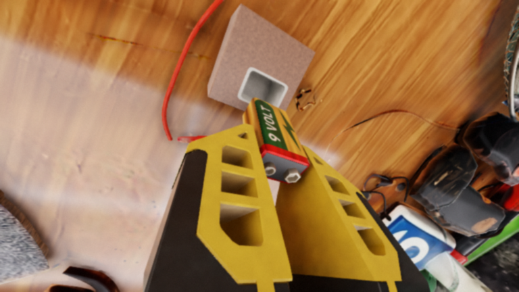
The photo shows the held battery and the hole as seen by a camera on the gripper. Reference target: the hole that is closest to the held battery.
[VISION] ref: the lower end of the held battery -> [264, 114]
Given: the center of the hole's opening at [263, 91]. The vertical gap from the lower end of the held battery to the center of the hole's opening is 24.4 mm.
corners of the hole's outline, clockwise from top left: [251, 69], [286, 86], [273, 111], [239, 97]
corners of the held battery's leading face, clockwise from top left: [253, 95], [287, 111], [273, 130], [241, 117]
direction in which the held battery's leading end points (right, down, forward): [-0.13, -0.65, 0.75]
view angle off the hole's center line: 19 degrees
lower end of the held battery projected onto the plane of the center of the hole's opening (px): [255, 104]
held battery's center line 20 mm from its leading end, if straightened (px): [275, 126]
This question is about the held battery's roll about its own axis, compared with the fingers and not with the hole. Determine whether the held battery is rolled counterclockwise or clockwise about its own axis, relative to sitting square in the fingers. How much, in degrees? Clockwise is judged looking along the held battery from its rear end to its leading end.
2 degrees clockwise
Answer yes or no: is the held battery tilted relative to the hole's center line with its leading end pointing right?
yes
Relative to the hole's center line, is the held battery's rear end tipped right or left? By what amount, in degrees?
7 degrees left
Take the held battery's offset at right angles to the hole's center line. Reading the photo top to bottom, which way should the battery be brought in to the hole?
Toward the top
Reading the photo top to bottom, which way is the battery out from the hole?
Toward the bottom
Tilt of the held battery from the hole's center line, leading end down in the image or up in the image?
up
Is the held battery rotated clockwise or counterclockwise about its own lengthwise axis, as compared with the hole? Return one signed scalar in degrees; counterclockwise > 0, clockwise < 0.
-1
